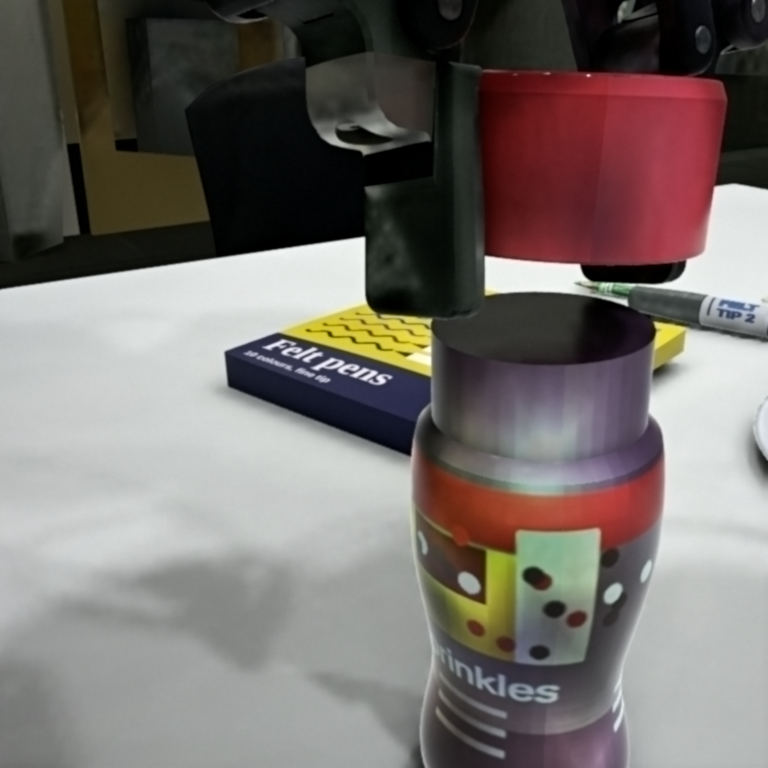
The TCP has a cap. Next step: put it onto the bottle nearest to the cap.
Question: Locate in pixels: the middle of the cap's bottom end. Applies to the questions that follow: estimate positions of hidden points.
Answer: (555, 239)
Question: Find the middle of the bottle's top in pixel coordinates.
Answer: (541, 323)
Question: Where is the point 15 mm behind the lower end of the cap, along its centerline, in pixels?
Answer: (563, 152)
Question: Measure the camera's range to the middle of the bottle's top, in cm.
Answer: 17.3 cm
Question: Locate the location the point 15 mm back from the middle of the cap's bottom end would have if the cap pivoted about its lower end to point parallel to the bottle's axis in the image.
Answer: (559, 153)
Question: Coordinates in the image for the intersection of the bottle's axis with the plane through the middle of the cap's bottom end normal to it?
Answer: (546, 235)
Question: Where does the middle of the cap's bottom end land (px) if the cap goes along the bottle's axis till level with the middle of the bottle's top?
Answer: (550, 329)
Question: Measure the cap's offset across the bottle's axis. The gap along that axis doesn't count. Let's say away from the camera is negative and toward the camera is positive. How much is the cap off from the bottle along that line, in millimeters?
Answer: +3.5 mm
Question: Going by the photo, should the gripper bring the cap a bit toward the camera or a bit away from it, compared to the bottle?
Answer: A bit away from the camera, 3.5 mm.
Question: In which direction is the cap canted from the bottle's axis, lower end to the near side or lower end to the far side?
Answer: near side
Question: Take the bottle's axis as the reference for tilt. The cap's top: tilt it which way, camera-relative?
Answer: Toward the camera.
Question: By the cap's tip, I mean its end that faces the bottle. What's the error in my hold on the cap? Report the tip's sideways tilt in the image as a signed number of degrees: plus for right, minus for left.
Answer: -2.2°
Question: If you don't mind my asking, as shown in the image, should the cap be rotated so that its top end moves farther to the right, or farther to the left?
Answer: Its top end should move 2.2° farther to the left.
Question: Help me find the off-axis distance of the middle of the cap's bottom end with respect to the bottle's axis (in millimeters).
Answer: 3.8
